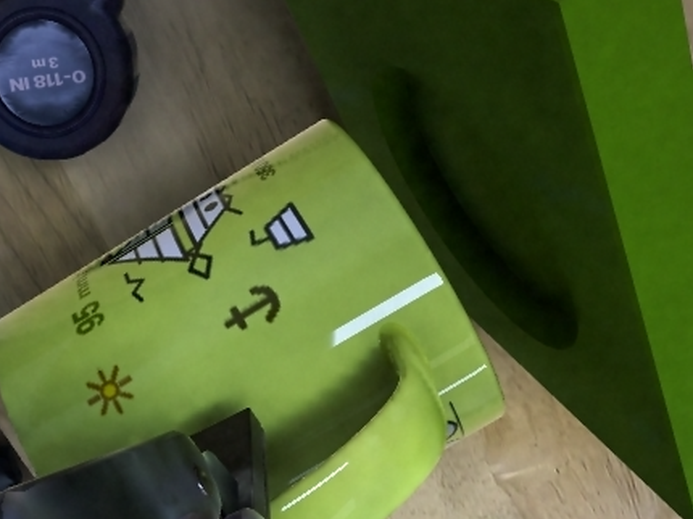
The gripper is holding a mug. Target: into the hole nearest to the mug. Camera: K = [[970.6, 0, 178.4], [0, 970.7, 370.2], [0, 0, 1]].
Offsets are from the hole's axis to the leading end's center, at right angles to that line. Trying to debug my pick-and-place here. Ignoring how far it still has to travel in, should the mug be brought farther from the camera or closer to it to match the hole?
Farther
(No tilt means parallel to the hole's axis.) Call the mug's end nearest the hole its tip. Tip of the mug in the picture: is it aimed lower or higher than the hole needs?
lower
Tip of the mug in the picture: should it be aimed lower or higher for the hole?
higher
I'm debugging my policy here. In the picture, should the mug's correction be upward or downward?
Upward
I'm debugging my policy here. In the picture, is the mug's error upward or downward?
Downward
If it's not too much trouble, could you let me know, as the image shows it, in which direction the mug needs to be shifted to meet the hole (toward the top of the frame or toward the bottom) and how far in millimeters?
Toward the top of the frame, 3.9 mm
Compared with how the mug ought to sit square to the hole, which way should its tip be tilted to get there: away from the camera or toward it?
Away from the camera
